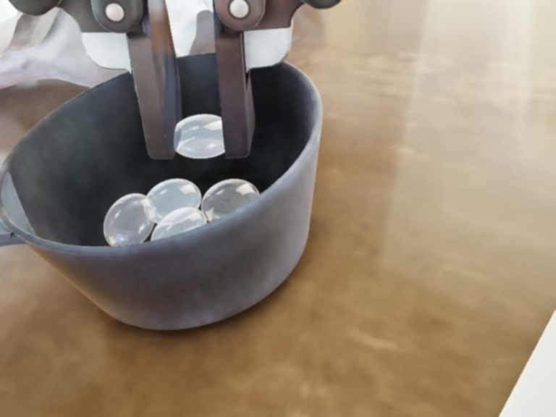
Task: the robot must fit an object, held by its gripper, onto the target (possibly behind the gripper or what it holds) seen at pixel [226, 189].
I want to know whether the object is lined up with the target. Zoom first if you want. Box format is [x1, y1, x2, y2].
[150, 100, 290, 240]
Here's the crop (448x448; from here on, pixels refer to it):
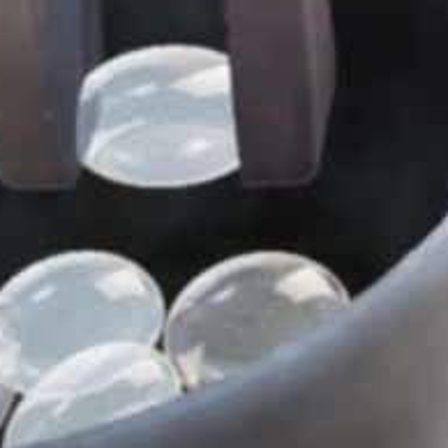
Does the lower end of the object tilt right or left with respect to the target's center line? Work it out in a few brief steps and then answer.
Lower end at (173, 151)
10 mm back along its center line: (162, 52)
If it were straight, that would be at (143, 61)
The difference has a component of 20.6 px right
At about 11.14 px/mm, that's 20.6 / 11.14 = 1.8 mm
Its tail end leans asin(1.8 / 10) = 10° that way, so its lower end points left
So: Left
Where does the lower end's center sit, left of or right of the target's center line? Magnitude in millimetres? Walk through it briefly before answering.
Lower end at (173, 151), target at (243, 284)
Gap along the axis ≈ 17.3 mm
Pushed straight on, it lands at (219, 293)
Its miss has a component of 26.3 px left
Scale that way ≈ 10.23 px/mm
Offset = 26.3 / 10.23 = 2.6 mm
So: 2.6 mm left
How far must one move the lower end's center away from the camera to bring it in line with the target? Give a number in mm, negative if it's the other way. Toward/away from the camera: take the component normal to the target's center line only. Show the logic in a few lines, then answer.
Lower end at (173, 151), target at (243, 284)
Gap along the axis ≈ 17.3 mm
Pushed straight on, it lands at (219, 293)
Its miss has a component of 1.3 px closer to the camera
Scale that way ≈ 6.13 px/mm
Offset = 1.3 / 6.13 = 0.2 mm
So: 0.2
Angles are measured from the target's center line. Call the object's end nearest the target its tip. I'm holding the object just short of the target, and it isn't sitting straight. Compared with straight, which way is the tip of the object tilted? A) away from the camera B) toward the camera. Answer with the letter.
B
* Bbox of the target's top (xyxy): [187, 247, 299, 322]
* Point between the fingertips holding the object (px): (170, 131)
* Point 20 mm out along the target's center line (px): (191, 118)
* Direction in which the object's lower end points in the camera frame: [0.03, 0.84, 0.53]
